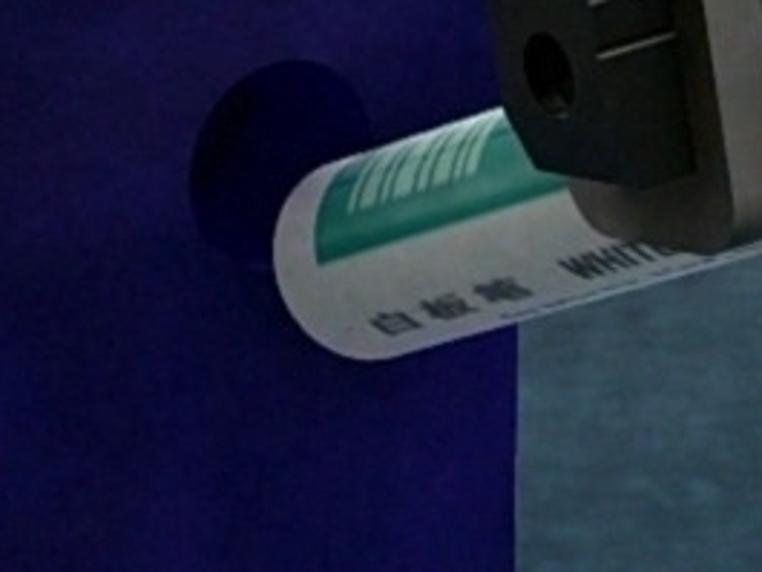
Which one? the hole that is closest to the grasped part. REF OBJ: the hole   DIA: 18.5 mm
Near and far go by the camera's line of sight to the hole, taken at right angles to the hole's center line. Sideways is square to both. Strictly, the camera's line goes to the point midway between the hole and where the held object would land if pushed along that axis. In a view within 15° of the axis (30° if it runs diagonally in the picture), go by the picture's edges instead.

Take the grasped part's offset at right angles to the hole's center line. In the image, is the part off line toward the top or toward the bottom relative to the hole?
Toward the bottom
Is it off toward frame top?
No
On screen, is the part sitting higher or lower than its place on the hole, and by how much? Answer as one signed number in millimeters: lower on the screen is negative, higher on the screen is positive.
-4 mm
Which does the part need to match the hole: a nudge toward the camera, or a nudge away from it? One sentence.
It needs a nudge toward the camera.
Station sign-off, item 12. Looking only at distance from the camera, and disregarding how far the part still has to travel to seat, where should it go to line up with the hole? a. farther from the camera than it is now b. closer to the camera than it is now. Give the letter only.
b
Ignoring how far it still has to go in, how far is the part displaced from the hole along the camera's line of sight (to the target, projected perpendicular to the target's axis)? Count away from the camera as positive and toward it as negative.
+3 mm
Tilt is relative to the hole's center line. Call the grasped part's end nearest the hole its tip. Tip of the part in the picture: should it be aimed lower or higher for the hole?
higher
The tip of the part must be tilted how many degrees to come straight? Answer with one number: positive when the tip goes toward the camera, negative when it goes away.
+16°
